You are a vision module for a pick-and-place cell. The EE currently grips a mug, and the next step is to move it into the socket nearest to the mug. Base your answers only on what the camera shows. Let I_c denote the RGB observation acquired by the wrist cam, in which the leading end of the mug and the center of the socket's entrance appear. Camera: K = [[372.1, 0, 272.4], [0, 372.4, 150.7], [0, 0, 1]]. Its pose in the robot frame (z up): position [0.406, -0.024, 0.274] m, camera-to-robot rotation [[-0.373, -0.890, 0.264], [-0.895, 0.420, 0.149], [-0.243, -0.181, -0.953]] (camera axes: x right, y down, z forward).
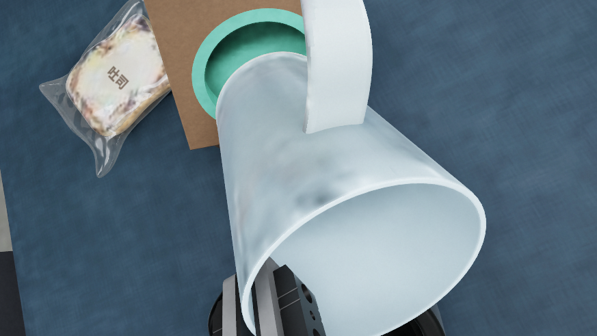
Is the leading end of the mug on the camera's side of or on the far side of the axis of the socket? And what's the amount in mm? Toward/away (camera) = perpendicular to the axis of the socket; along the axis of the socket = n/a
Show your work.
Leading end at (276, 110), socket at (262, 77)
Gap along the axis ≈ 26.5 mm
Pushed straight in, it lands at (266, 81)
Its miss has a component of 5.6 px away from the camera
Scale that way ≈ 1.49 px/mm
Offset = 5.6 / 1.49 = 3.8 mm
Answer: 3.8 mm to the far side

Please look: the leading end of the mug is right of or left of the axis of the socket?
Right

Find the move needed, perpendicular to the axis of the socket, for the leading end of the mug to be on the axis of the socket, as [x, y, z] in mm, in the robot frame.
[1.9, 0.4, 3.4]

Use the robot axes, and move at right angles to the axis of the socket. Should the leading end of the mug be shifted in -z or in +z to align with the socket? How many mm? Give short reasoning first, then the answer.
Move right ≈ -1.0 mm, along [-0.07, -0.99, -0.13]
Move away from the camera ≈ -3.8 mm, along [-0.49, 0.15, -0.86]
z: -1.0 × -0.13 + -3.8 × -0.86 = 3.4 mm
Answer: 3.4 mm +z

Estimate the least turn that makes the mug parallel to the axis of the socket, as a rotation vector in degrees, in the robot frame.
[-3, -6, -5]

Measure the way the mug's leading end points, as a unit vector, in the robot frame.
[0.80, 0.11, -0.59]

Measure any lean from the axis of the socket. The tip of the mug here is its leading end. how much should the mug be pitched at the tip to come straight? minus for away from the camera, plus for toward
+7°

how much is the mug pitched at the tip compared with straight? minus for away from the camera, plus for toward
-7°
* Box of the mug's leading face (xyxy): [215, 51, 332, 159]
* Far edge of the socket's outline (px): (277, 118)
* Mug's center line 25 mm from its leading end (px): (290, 135)
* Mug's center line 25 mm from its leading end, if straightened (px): (287, 142)
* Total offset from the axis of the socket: 3.9 mm
